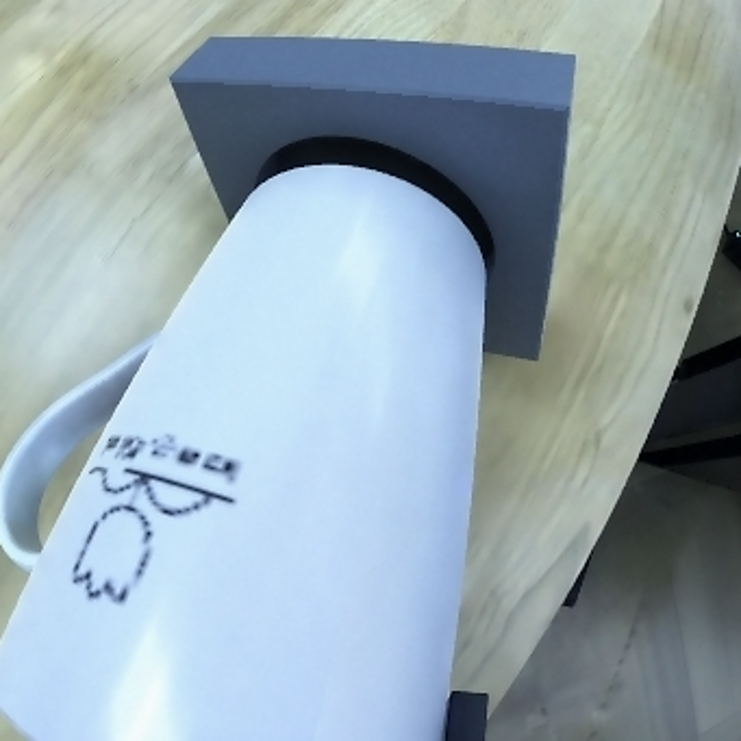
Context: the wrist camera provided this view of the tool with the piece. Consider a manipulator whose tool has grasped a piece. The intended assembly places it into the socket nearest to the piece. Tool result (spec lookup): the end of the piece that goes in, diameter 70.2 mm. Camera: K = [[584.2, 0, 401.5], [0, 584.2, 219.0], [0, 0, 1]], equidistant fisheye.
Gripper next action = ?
Tilt the piece's back end 5° left and 3° away from the camera, pivoting on its leading end. Then guide it straight in.
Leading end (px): (360, 255)
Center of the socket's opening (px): (369, 237)
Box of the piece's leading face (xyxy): [246, 161, 482, 326]
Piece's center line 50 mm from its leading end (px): (306, 421)
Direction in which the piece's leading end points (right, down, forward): [0.20, -0.70, 0.68]
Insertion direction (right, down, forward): [0.30, -0.71, 0.64]
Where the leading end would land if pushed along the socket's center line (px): (369, 236)
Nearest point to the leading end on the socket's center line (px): (360, 256)
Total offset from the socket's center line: 0.4 mm
